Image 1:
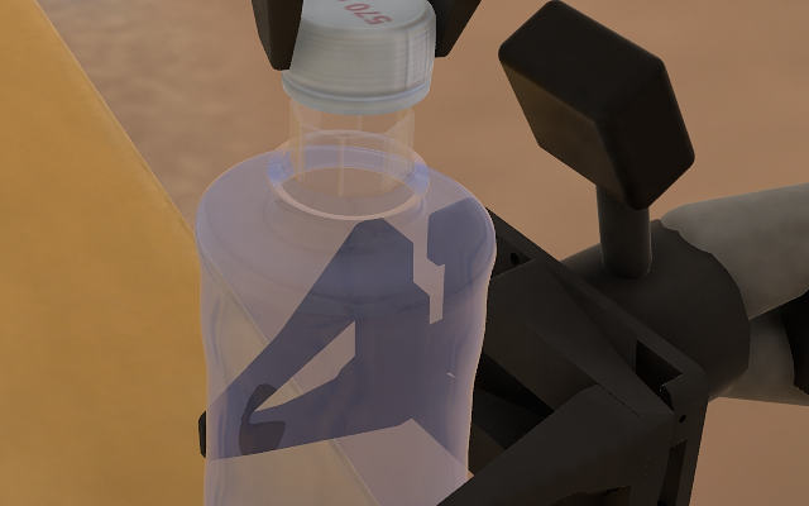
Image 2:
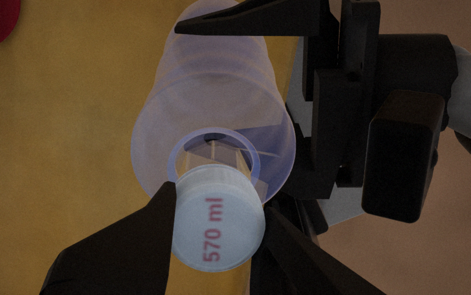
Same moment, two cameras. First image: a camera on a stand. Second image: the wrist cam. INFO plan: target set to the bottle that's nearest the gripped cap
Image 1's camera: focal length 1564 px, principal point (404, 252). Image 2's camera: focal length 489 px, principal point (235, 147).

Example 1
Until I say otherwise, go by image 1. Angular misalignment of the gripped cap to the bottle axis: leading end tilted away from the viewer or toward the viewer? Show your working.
If it were straight, the gripped cap would be seen about 60° from end-on
It's seen about 67° from end-on
Its tail end leans 67 - 60 = 7° away from the viewer, so its leading end points toward the viewer
Final answer: toward
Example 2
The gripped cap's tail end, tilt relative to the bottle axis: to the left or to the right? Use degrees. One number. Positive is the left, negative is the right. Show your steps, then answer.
Leading end at (356, 86)
10 mm back along its center line: (357, 43)
If it were straight, that would be at (357, 45)
The difference has a component of 0.8 px to the left
At about 4.69 px/mm, that's 0.8 / 4.69 = 0.2 mm
Its tail end leans asin(0.2 / 10) = 1° that way, so its leading end points to the right
Final answer: +1
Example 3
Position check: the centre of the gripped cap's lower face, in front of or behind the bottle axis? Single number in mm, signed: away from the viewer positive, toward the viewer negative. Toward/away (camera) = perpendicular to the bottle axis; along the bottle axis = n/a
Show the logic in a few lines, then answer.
Image 1: leading end at (356, 86), bottle at (351, 107)
Image 2: leading end at (212, 205), bottle at (213, 191)
Let g be the gap along the axis, d the offset away from image 1's camera, and s the offset to the right in image 1
s ≈ 0.8 mm
In image 1 it looks 4.5 mm out along the axis: 0.86 g + 0.51 d = 4.5
In image 2 it looks 4.7 mm out along the axis: 0.52 g - 0.72 d + 0.47 s = 4.7
Solving: g = 6.2 mm, d = -1.6 mm
Final answer: -1.6
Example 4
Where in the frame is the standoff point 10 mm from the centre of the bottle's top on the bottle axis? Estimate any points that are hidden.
(353, 67)
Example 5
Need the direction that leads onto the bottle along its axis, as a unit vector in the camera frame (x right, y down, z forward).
[-0.05, 0.81, 0.58]
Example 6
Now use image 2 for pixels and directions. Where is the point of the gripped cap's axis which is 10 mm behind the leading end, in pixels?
(214, 218)
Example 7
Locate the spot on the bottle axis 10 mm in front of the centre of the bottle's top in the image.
(213, 206)
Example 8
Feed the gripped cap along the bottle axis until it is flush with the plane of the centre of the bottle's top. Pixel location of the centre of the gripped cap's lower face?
(213, 195)
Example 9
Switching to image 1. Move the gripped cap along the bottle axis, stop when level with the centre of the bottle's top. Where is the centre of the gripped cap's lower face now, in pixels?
(355, 111)
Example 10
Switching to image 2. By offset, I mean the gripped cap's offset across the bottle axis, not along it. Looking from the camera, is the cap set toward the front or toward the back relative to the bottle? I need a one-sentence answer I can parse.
It is set toward the back.
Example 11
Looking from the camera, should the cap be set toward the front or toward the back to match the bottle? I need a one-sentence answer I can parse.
It should be set toward the front.
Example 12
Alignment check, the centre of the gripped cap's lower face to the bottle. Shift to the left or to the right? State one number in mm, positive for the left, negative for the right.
-0.3
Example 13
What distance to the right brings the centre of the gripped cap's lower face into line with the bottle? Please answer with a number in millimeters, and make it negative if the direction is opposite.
+0.3
